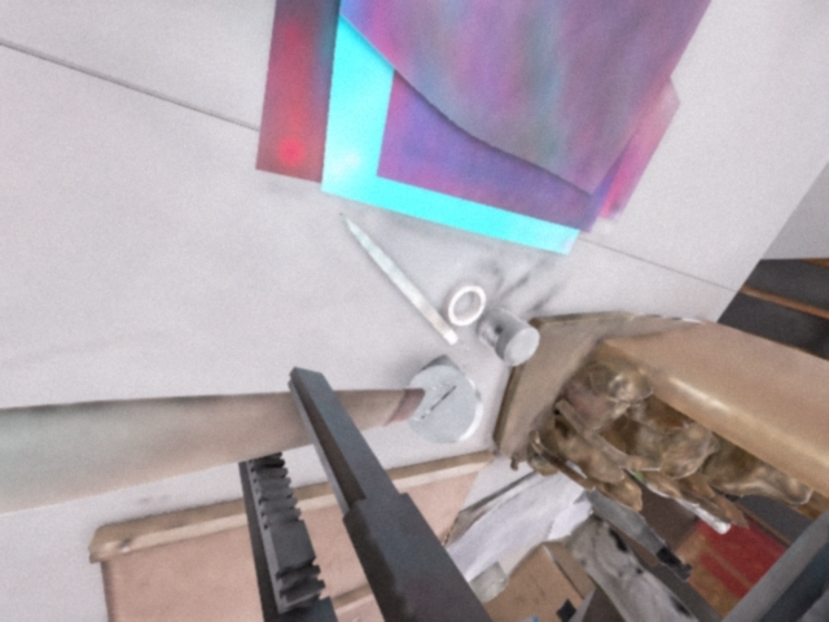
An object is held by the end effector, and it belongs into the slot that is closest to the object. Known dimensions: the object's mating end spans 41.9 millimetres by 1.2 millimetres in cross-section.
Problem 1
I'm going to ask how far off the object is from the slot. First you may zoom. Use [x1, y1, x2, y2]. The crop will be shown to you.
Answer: [300, 270, 480, 450]
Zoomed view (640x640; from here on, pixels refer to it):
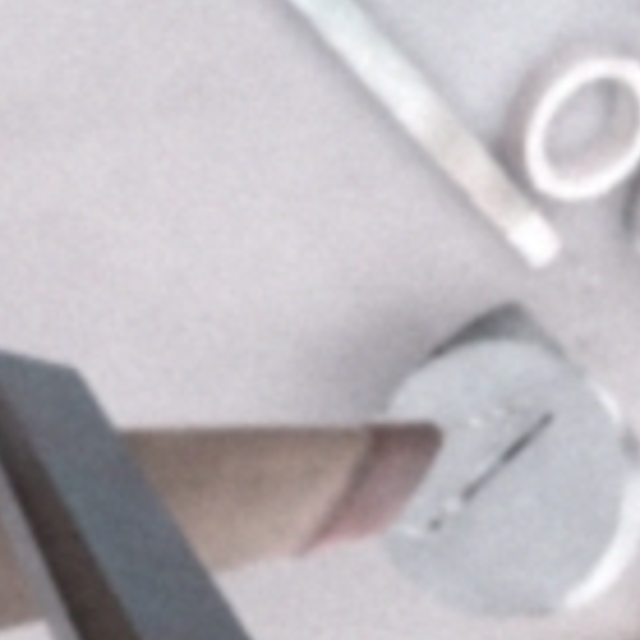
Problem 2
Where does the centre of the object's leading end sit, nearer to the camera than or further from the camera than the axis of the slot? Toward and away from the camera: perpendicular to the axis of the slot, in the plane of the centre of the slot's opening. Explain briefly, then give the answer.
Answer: Leading end at (482, 467), slot at (490, 472)
Gap along the axis ≈ 19.4 mm
Pushed straight in, it lands at (503, 474)
Its miss has a component of 13.0 px nearer to the camera
Scale that way ≈ 3.79 px/mm
Offset = 13.0 / 3.79 = 3.4 mm
Final answer: nearer
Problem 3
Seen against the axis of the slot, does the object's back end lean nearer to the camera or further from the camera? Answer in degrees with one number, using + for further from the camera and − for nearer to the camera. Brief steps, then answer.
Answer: Leading end at (482, 467)
50 mm back along its center line: (393, 478)
If it were straight, that would be at (411, 443)
The difference has a component of 7.7 px further from the camera
At about 4.71 px/mm, that's 7.7 / 4.71 = 1.6 mm
Its back end leans asin(1.6 / 50) = 2° that way, so its leading end points nearer to the camera
Final answer: 2
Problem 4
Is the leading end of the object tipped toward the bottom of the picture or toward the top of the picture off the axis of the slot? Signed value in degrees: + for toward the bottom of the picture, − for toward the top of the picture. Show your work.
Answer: Leading end at (482, 467)
50 mm back along its center line: (393, 478)
If it were straight, that would be at (411, 443)
The difference has a component of 38.7 px toward the bottom of the picture
At about 5.22 px/mm, that's 38.7 / 5.22 = 7.4 mm
Its back end leans asin(7.4 / 50) = 9° that way, so its leading end points toward the top of the picture
Final answer: -9
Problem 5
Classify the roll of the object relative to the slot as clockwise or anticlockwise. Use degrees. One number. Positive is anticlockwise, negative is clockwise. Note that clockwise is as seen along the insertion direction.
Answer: 8
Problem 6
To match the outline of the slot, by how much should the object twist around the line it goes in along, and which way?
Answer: Clockwise, 8°.
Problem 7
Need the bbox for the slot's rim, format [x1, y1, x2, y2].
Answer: [429, 414, 550, 529]
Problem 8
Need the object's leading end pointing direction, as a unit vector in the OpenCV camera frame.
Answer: [0.42, 0.22, 0.88]
